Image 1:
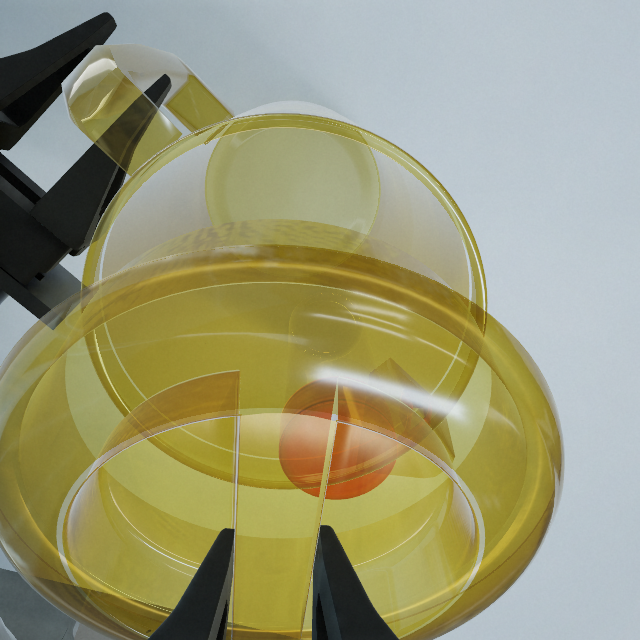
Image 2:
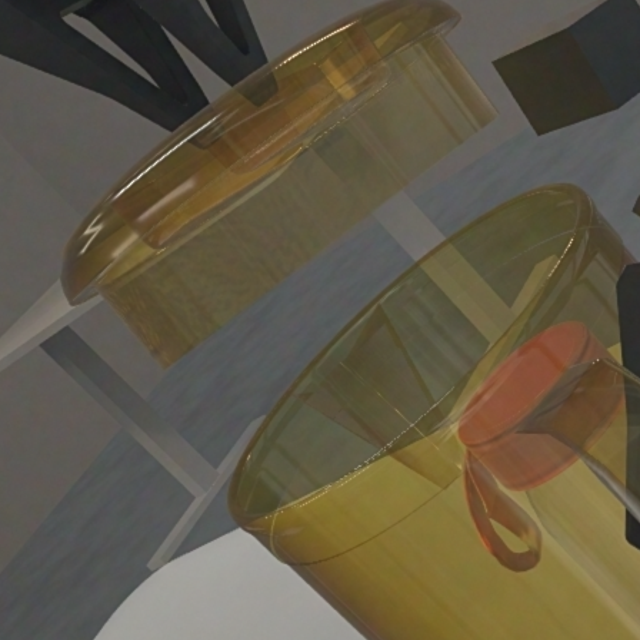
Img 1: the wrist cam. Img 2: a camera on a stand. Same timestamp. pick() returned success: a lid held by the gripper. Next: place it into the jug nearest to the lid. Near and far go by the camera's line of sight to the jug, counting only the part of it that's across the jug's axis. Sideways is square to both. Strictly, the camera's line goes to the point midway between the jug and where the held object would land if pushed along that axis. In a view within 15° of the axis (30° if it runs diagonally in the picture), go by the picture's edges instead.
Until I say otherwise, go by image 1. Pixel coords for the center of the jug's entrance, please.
[286, 329]

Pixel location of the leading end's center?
[281, 411]

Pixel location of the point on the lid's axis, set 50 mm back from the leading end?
[274, 553]

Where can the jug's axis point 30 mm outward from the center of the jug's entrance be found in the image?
[285, 367]

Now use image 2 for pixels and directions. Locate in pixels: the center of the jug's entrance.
[404, 340]

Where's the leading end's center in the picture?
[336, 239]

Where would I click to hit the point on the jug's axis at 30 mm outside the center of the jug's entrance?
[340, 273]

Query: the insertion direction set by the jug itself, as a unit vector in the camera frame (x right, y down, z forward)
[0.63, 0.73, 0.27]

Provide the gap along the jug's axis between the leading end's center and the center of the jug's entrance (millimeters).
37 mm

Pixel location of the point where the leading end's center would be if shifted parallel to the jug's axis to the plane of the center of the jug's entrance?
[412, 321]

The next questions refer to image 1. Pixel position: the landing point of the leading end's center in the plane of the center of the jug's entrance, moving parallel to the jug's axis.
[284, 358]

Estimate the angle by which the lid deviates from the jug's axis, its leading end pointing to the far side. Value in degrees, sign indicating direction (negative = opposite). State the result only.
-11

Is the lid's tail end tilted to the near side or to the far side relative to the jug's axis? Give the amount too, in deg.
far side, 11°

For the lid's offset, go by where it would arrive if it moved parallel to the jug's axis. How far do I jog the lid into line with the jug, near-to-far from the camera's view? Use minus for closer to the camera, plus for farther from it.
-12 mm

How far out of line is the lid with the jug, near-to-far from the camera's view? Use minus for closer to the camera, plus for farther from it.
+12 mm

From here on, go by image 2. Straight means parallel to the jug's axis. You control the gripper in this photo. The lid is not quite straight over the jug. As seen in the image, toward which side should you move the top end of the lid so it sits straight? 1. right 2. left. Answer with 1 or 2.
2

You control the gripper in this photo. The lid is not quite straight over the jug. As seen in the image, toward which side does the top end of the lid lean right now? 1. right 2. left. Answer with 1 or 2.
1
